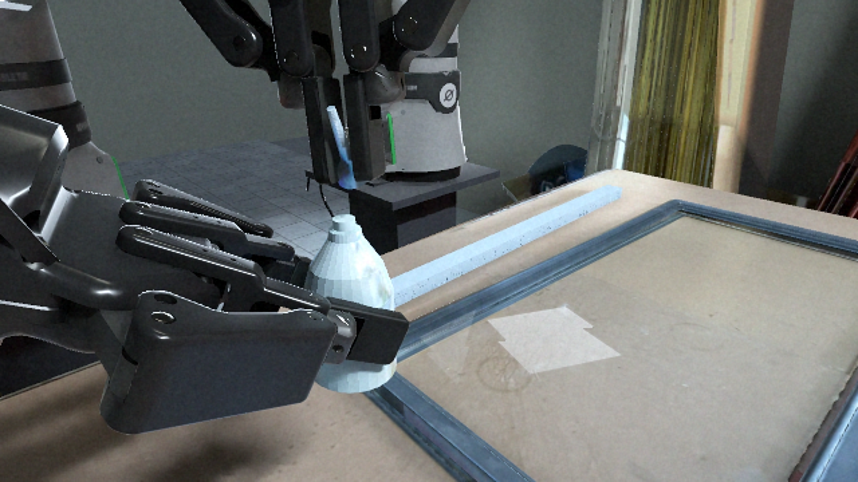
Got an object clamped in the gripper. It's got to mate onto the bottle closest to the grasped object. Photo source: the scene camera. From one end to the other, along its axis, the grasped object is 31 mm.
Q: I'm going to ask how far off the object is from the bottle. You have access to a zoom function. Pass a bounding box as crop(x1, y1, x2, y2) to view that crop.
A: crop(250, 80, 450, 280)
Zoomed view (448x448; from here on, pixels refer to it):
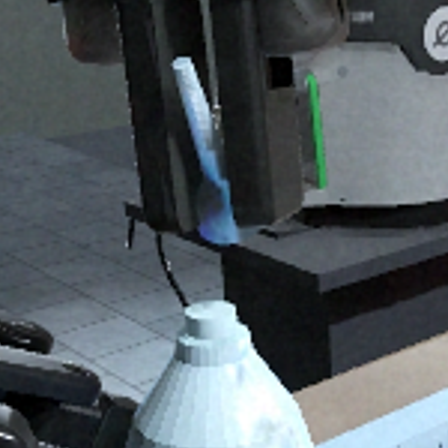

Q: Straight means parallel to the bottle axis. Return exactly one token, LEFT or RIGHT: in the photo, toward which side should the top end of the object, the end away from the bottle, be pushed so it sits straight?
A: RIGHT

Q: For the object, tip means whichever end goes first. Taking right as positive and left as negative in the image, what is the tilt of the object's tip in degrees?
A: 11°

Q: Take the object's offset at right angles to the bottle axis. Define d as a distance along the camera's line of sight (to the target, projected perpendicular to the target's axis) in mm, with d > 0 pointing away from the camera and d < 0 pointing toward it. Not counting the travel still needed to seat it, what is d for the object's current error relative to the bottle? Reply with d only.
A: 4

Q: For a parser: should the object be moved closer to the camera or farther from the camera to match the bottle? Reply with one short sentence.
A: It should be moved closer to the camera.

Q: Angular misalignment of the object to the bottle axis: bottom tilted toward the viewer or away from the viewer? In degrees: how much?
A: away, 22°

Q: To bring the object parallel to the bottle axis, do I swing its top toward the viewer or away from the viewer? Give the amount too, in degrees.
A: away, 22°

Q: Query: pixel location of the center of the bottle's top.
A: (210, 310)

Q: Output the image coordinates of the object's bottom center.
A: (233, 219)

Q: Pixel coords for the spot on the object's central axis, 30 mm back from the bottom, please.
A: (185, 71)

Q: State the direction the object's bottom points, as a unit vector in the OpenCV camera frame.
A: [0.14, 0.67, 0.73]

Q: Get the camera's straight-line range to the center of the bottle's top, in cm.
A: 19.8 cm

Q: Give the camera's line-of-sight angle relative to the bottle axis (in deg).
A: 69°

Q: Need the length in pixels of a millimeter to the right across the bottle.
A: 5.7

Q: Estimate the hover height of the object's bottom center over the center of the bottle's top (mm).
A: 15 mm
